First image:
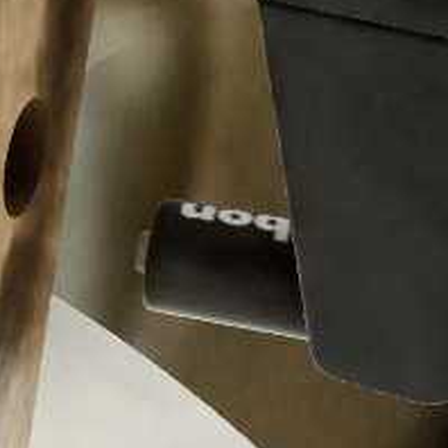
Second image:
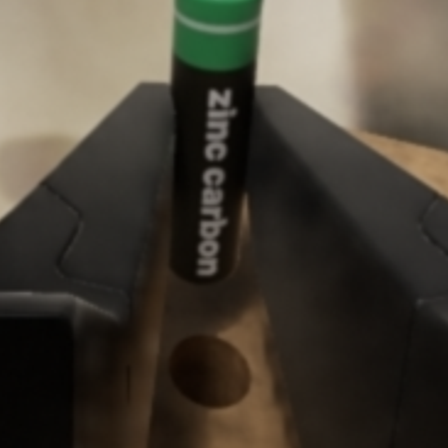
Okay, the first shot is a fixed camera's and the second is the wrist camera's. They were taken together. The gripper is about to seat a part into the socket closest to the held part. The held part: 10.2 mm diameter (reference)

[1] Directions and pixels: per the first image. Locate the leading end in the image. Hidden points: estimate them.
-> (139, 250)
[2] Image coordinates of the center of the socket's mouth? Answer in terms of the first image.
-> (25, 158)
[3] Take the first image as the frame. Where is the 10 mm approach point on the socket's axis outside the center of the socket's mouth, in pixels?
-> (134, 179)
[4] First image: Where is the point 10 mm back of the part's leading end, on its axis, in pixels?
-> (253, 270)
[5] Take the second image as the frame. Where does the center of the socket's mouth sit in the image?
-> (209, 370)
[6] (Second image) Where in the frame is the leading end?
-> (199, 264)
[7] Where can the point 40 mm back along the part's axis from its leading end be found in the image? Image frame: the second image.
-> (217, 7)
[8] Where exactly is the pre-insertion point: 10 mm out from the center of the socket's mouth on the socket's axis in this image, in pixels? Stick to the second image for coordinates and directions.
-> (222, 316)
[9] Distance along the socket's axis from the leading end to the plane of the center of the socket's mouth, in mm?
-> 10.6 mm
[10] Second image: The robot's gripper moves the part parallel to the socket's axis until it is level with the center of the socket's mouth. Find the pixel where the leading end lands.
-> (187, 318)
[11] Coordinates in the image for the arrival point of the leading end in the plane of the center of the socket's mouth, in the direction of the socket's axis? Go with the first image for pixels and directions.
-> (30, 226)
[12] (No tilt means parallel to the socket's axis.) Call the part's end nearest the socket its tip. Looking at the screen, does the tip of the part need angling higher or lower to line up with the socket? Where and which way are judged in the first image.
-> Higher
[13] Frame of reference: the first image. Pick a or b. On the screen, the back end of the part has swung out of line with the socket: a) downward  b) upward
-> b
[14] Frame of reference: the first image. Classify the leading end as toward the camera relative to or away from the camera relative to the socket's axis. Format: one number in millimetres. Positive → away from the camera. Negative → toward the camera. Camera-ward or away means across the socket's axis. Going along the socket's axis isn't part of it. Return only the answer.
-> 5.8
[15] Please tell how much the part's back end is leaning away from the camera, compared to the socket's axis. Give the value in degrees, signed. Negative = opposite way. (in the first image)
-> 6
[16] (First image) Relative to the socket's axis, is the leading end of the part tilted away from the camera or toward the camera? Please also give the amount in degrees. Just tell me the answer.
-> toward, 6°
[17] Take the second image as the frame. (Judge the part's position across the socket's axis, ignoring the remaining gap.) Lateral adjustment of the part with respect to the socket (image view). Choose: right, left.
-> Right
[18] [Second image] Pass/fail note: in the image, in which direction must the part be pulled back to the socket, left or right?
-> Right
